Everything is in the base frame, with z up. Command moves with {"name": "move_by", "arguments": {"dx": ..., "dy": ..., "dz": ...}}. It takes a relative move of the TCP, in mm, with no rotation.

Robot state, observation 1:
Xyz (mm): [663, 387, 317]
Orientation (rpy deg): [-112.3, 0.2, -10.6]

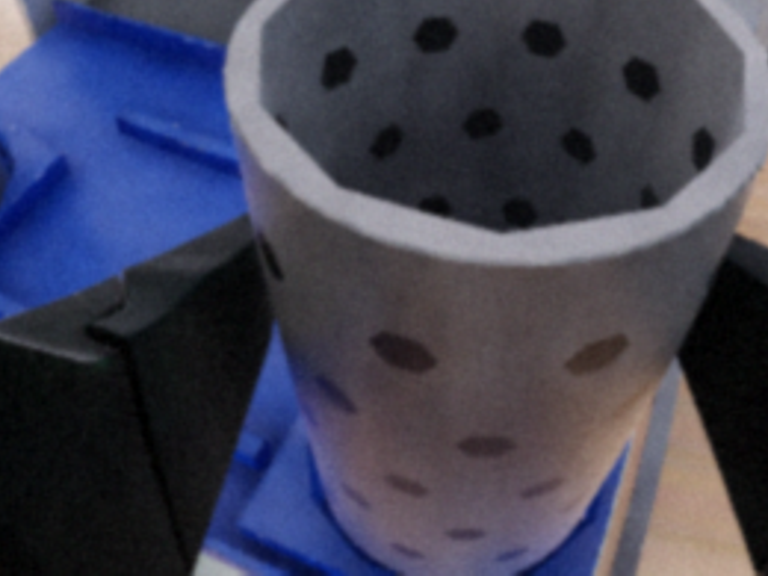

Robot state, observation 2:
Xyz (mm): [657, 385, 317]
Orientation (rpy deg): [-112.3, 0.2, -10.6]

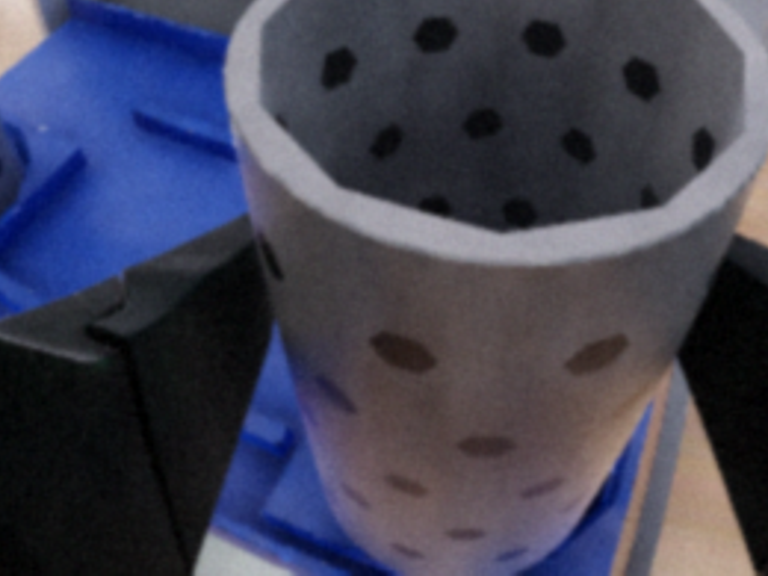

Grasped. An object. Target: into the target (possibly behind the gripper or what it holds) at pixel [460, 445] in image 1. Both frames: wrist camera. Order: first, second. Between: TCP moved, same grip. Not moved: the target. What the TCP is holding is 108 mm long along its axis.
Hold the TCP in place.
{"name": "move_by", "arguments": {"dx": 0, "dy": 0, "dz": 0}}

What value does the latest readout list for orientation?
[-112.3, 0.2, -10.6]
